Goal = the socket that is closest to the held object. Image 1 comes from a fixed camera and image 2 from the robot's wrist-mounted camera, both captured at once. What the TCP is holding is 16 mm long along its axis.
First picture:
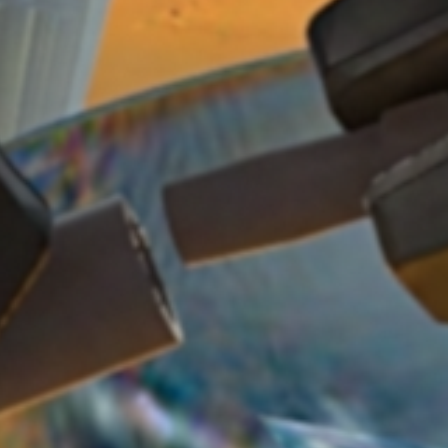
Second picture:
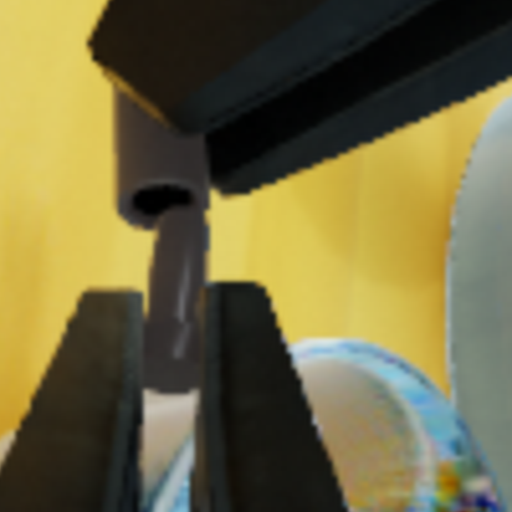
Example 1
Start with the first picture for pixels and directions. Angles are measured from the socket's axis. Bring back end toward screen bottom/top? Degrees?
Toward screen top, 5.1°

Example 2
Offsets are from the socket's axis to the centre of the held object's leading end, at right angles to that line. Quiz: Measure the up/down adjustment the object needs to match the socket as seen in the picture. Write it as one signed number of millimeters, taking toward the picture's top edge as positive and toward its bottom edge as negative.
-2 mm

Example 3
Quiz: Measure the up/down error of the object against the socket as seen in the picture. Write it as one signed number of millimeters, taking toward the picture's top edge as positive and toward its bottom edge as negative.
+2 mm

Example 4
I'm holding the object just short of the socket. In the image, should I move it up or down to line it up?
down

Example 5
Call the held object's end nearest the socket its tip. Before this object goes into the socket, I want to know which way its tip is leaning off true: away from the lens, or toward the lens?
Away from the lens
